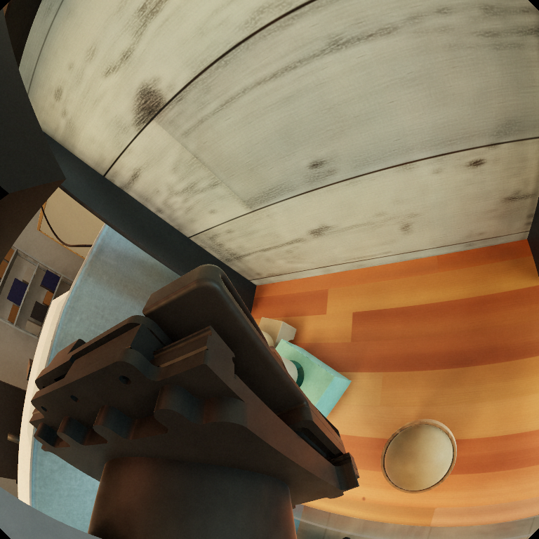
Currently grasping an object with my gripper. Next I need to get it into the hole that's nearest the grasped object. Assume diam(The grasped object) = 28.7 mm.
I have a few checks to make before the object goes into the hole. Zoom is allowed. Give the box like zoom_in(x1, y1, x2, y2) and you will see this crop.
zoom_in(240, 320, 340, 420)
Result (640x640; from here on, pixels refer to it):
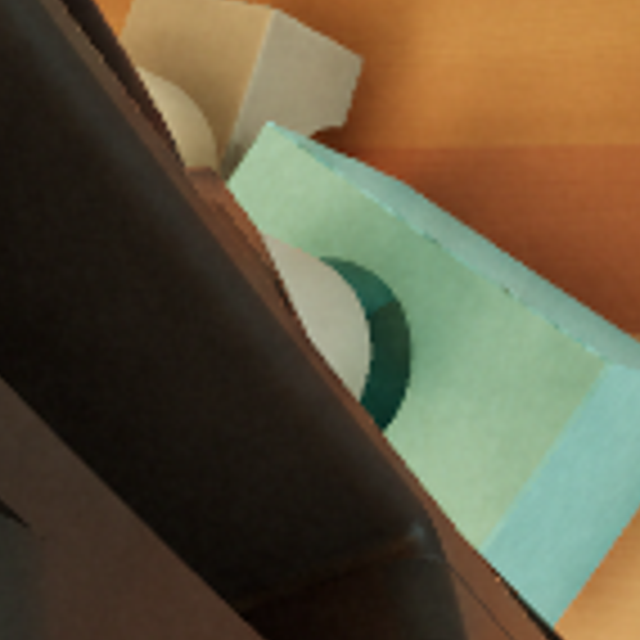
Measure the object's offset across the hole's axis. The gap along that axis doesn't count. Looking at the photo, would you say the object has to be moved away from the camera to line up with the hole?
No
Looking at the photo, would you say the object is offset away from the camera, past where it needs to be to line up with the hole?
Yes
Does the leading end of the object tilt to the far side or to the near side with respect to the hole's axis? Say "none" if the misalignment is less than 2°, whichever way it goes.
far side
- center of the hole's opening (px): (315,362)
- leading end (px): (265,353)
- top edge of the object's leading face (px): (293,250)
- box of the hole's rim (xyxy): [224, 258, 411, 468]
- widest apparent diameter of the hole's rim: 215 px
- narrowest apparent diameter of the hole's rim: 183 px
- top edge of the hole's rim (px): (343,259)
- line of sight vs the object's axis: 19°
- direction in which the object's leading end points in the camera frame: [0.35, 0.46, 0.82]
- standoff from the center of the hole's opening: 8 mm
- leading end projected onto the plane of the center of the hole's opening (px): (297,361)
